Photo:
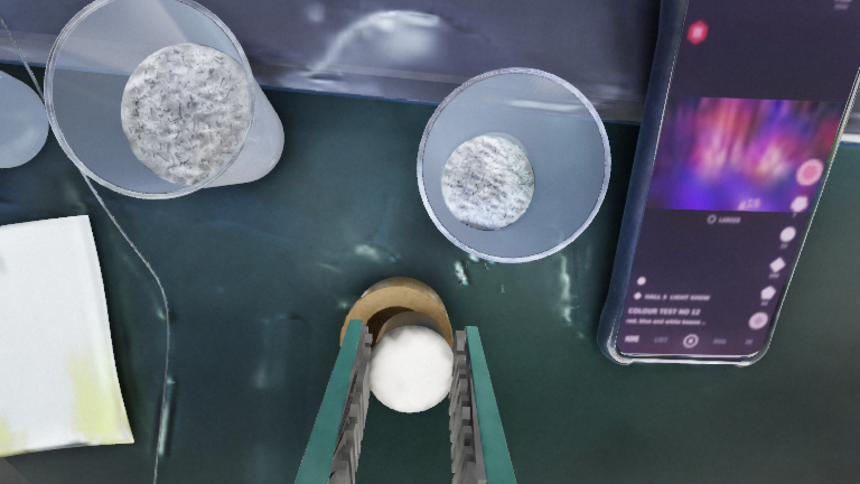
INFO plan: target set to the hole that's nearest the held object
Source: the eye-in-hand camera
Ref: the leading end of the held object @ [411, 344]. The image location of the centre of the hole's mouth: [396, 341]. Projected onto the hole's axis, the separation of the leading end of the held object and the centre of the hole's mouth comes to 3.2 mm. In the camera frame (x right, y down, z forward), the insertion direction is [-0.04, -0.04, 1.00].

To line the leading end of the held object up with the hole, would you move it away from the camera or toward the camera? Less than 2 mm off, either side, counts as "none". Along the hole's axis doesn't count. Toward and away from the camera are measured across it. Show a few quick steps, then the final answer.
Leading end at [411, 344], hole at [396, 341]
Gap along the axis ≈ 3.2 mm
Pushed straight in, it lands at [411, 341]
Its miss has a component of 2.3 px toward the camera
Scale that way ≈ 2.4 px/mm
Offset = 2.3 / 2.4 = 1.0 mm
Answer: none
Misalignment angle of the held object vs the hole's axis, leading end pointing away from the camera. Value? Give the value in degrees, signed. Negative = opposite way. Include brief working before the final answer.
Leading end at [411, 344]
20 mm back along its center line: [411, 368]
If it were straight, that would be at [410, 365]
The difference has a component of 2.8 px away from the camera
At about 2.91 px/mm, that's 2.8 / 2.91 = 1.0 mm
Its rear end leans asin(1.0 / 20) = 3° that way, so its leading end points toward the camera
Answer: -3
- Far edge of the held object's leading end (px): [407, 377]
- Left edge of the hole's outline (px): [360, 337]
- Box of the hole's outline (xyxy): [360, 306, 432, 377]
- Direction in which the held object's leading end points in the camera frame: [-0.05, -0.09, 0.99]
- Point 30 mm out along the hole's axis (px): [390, 375]
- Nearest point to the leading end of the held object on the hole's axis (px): [396, 344]
